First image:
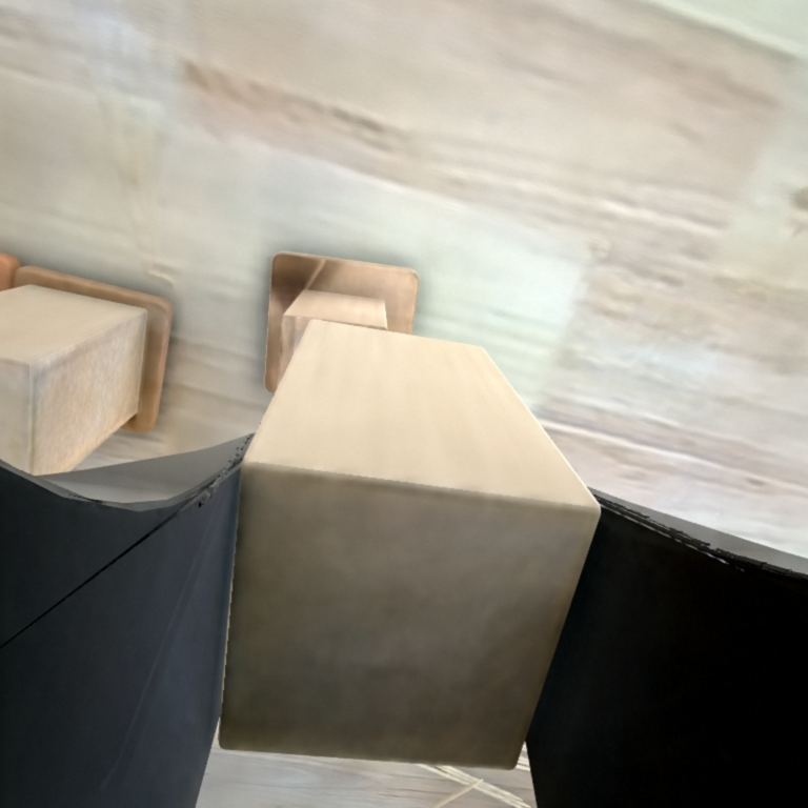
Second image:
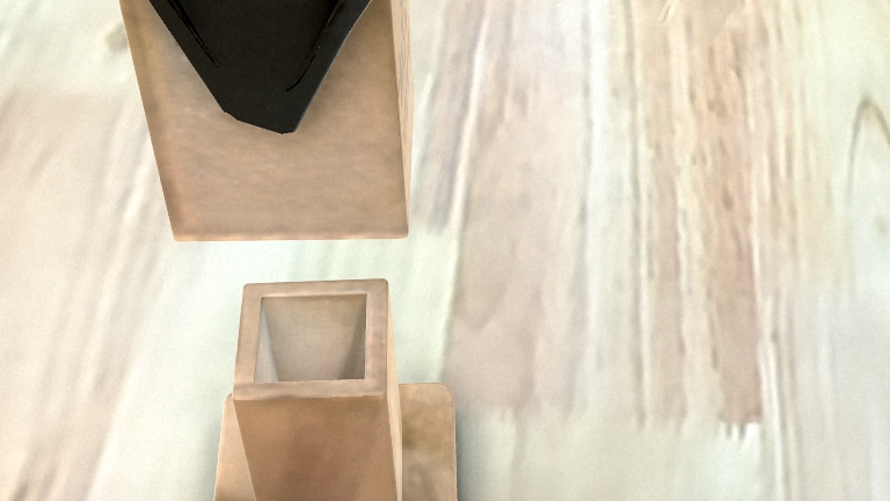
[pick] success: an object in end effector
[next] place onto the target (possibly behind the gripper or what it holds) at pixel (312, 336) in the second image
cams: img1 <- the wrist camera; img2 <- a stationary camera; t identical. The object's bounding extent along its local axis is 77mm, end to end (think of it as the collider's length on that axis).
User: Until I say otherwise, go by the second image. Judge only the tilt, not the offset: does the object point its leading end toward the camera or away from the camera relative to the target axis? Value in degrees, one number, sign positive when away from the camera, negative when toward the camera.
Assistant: 0

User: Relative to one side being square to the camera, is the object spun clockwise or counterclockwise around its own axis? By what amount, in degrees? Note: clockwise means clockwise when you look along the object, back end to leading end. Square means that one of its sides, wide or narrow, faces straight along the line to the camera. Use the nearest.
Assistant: 10° clockwise

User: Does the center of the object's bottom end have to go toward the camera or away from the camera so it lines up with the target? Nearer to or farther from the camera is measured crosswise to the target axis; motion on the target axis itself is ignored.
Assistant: Toward

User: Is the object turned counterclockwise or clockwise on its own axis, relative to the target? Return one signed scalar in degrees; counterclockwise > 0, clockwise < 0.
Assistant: -1

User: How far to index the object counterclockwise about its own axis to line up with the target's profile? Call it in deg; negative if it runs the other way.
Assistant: 1
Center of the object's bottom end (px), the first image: (384, 416)
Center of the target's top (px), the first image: (330, 370)
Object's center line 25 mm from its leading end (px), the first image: (387, 459)
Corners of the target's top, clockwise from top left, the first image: (281, 313), (389, 327), (376, 424), (273, 412)
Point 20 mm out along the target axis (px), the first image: (325, 391)
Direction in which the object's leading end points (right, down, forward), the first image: [-0.05, -0.34, 0.94]
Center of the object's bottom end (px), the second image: (299, 162)
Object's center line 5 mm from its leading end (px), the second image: (296, 143)
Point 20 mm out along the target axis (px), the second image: (301, 270)
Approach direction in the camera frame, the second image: [0.04, 0.68, 0.73]
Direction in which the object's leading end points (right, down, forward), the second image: [0.03, 0.69, 0.73]
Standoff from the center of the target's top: 33.6 mm
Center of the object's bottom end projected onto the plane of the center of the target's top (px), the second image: (316, 278)
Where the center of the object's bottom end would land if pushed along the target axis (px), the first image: (382, 377)
